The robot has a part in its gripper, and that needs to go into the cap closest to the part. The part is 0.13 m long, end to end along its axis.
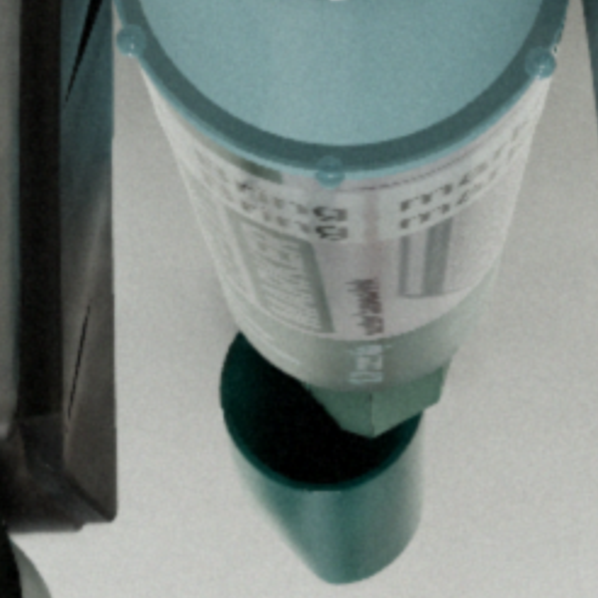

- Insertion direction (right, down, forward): [0.04, 0.53, 0.85]
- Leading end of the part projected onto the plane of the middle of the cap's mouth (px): [365, 420]
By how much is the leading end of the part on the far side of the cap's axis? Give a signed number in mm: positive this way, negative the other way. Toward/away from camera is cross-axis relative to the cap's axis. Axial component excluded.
-3.1
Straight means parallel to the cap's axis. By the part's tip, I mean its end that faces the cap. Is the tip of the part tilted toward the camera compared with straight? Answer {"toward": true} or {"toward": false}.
{"toward": false}
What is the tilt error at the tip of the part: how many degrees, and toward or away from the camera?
9° away from the camera
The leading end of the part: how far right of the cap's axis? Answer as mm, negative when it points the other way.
3.5
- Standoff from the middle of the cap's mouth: 20.3 mm
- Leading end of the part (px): [361, 338]
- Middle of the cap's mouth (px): [323, 387]
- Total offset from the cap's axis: 4.7 mm
